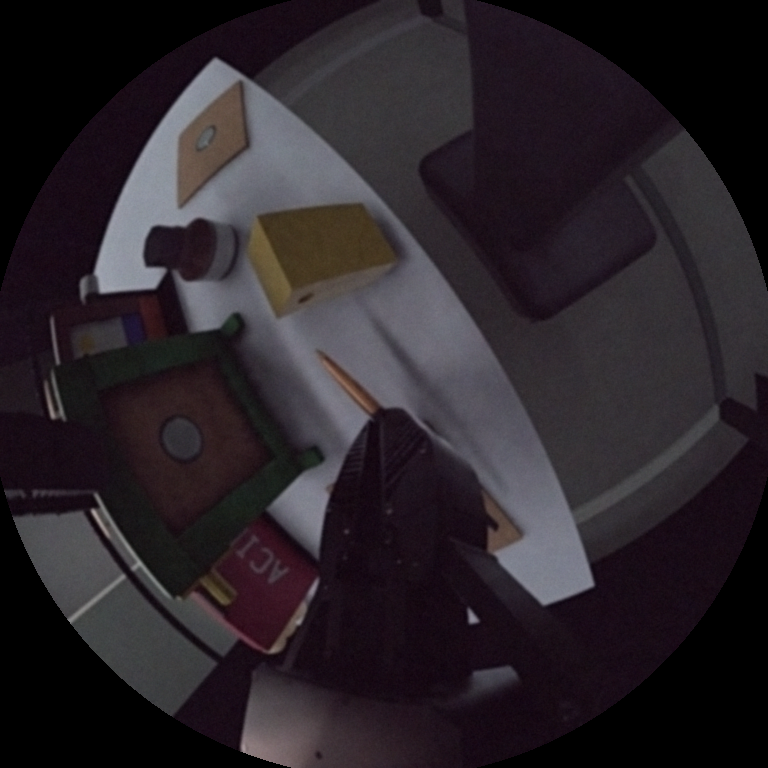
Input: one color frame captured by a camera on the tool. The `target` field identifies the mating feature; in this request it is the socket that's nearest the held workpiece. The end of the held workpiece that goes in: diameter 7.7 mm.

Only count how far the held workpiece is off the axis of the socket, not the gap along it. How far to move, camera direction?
7.3 mm toward the camera.

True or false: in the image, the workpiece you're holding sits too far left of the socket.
True

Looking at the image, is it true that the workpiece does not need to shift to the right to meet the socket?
No

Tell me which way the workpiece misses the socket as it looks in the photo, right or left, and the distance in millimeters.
Left, 7.1 millimeters

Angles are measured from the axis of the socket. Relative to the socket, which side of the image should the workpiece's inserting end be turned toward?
Right

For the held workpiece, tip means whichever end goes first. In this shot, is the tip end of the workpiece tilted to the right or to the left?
It's tilted to the left.

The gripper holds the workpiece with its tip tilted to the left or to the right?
The tip is tilted to the left.
